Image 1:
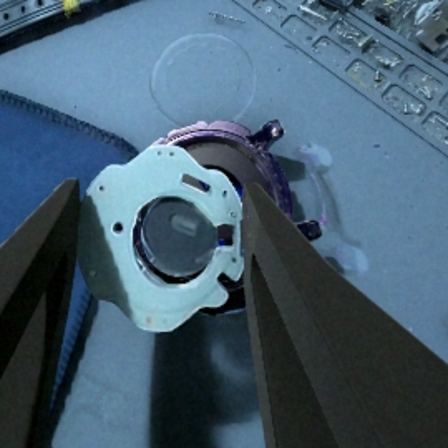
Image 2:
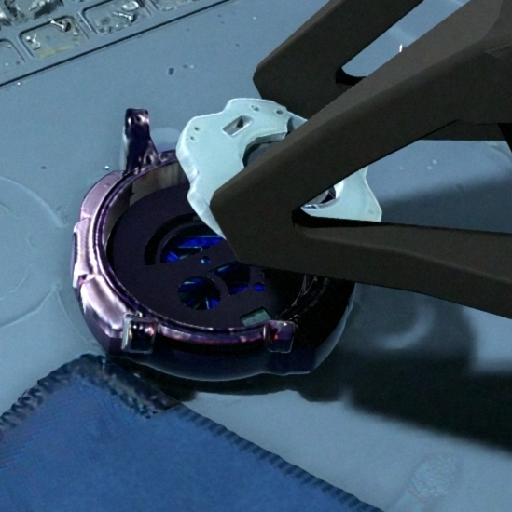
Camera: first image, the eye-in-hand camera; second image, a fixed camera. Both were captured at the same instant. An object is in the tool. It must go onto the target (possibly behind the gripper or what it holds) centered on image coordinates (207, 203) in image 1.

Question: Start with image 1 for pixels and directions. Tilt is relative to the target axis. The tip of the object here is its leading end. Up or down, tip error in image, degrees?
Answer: Up 14°
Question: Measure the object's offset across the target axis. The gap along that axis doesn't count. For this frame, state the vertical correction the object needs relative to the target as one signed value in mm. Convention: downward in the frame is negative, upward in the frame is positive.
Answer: +11.4 mm
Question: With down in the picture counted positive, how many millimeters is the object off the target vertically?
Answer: 11.4 mm
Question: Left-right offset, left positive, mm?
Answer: 7.4 mm
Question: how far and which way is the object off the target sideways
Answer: 7.4 mm left
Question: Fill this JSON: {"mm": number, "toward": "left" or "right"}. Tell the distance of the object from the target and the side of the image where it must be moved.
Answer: {"mm": 7.4, "toward": "right"}
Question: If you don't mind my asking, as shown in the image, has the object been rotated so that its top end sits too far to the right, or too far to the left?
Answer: Its top end sits 9° too far to the right.
